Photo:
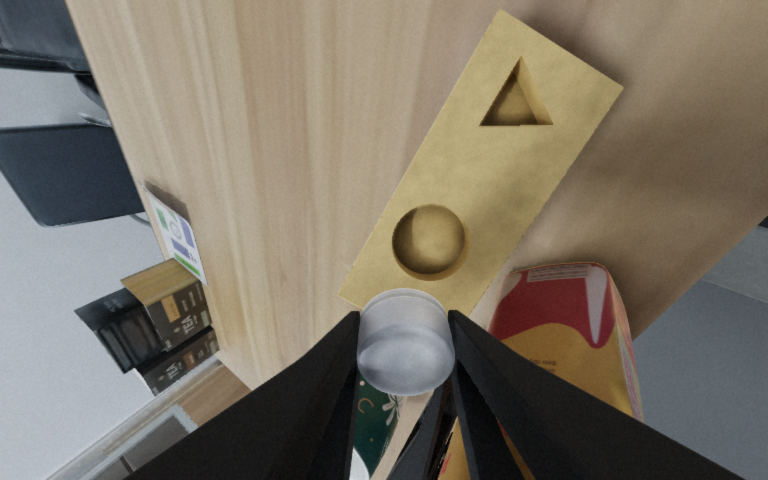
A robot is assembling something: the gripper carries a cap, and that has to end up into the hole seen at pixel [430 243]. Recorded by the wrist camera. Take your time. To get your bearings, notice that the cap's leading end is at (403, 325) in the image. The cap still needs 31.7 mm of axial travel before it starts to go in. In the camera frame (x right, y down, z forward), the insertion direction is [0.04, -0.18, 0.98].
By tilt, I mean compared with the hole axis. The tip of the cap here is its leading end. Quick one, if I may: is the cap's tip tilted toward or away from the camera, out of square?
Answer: Toward
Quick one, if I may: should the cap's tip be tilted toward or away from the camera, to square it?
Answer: Away
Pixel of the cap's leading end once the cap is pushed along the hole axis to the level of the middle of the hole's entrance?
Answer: (401, 291)
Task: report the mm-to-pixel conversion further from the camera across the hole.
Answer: 2.3
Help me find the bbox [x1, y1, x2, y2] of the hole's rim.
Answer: [391, 204, 470, 281]
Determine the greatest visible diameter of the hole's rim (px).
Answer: 79
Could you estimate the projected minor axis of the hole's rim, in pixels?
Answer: 76
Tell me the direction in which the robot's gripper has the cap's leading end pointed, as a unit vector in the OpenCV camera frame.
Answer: [0.02, -0.40, 0.92]
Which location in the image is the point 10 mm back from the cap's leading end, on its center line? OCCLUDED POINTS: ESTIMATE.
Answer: (404, 347)
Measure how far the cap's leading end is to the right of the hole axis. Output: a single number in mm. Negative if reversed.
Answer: -18.1
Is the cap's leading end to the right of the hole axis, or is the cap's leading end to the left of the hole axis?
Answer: Left
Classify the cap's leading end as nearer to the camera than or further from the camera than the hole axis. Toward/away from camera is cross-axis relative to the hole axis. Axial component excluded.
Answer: Further
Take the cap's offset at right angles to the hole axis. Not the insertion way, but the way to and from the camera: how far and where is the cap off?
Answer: 17.7 mm too far from the camera
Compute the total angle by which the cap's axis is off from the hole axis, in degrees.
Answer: 13
